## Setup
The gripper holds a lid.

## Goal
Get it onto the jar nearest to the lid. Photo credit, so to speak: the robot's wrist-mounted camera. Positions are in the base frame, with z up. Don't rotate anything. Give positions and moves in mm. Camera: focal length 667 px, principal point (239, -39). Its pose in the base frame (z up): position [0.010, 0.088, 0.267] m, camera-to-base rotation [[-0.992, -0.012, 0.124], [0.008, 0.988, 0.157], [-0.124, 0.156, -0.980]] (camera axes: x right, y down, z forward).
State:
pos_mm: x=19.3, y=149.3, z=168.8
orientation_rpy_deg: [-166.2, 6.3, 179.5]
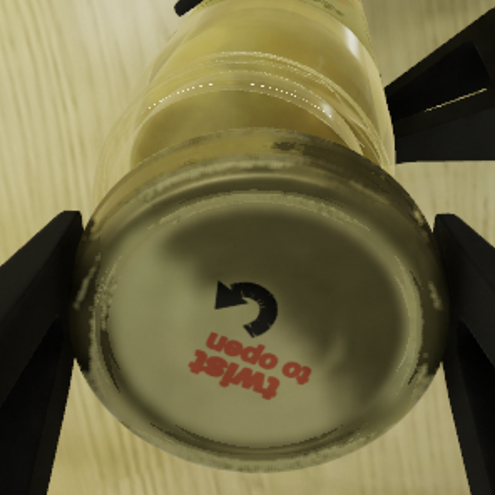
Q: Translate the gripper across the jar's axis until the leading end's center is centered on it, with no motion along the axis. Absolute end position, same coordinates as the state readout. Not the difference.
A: x=23.1, y=142.9, z=168.8
